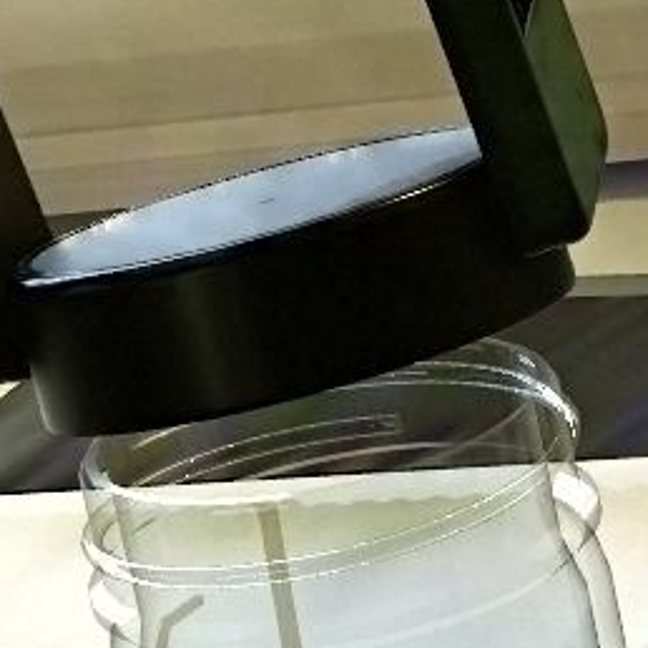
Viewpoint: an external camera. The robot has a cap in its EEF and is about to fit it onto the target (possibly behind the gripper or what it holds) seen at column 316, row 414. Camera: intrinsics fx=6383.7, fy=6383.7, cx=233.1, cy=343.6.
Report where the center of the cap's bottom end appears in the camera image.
(310, 352)

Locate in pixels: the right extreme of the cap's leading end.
(578, 278)

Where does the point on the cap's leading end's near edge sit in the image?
(316, 395)

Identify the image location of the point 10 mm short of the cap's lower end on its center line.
(281, 246)

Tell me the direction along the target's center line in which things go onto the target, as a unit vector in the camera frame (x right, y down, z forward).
[0.19, 0.94, 0.30]

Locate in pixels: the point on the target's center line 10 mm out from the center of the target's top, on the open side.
(296, 310)

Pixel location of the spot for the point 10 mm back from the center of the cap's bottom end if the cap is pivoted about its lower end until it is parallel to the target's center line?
(290, 248)

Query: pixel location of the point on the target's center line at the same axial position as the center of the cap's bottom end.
(304, 354)

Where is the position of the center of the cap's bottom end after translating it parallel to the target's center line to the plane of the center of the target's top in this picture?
(322, 412)

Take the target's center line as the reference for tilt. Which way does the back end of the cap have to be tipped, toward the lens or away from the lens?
Toward the lens

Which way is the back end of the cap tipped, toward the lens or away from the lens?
Away from the lens

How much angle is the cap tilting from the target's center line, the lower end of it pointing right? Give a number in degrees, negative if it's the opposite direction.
4
